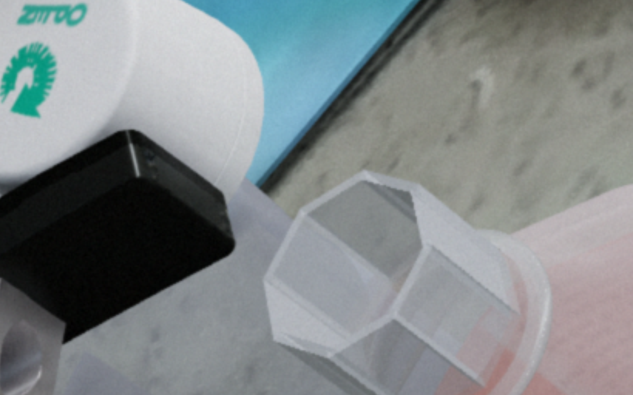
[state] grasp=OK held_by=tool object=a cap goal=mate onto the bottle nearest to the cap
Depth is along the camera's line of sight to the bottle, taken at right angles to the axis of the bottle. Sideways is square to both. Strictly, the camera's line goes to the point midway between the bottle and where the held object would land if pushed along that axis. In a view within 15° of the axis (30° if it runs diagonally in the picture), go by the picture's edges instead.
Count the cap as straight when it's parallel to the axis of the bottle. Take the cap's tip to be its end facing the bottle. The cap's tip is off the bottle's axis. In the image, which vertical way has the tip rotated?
Up
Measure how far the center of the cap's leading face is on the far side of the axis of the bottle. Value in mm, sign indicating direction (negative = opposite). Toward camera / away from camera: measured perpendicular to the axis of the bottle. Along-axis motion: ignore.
4.5
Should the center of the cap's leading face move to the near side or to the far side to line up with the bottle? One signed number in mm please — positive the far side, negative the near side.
-4.5
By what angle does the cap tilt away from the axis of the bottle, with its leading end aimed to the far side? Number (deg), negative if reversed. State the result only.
5
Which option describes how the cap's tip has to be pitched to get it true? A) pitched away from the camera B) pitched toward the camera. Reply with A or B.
B
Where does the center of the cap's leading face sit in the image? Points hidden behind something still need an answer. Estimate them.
(159, 141)
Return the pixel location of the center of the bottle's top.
(345, 262)
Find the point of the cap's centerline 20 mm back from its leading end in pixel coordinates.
(53, 76)
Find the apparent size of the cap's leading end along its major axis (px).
266 px
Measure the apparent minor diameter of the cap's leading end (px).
181 px
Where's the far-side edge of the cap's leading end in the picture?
(88, 88)
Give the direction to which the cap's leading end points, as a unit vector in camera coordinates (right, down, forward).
[0.58, 0.40, 0.71]
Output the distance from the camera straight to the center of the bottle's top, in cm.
41.8 cm
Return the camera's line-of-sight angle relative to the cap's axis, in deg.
47°
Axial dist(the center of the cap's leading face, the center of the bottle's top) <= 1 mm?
no
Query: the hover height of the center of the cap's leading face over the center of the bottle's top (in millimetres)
32.3 mm
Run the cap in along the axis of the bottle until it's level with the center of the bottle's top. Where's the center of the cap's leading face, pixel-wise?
(317, 261)
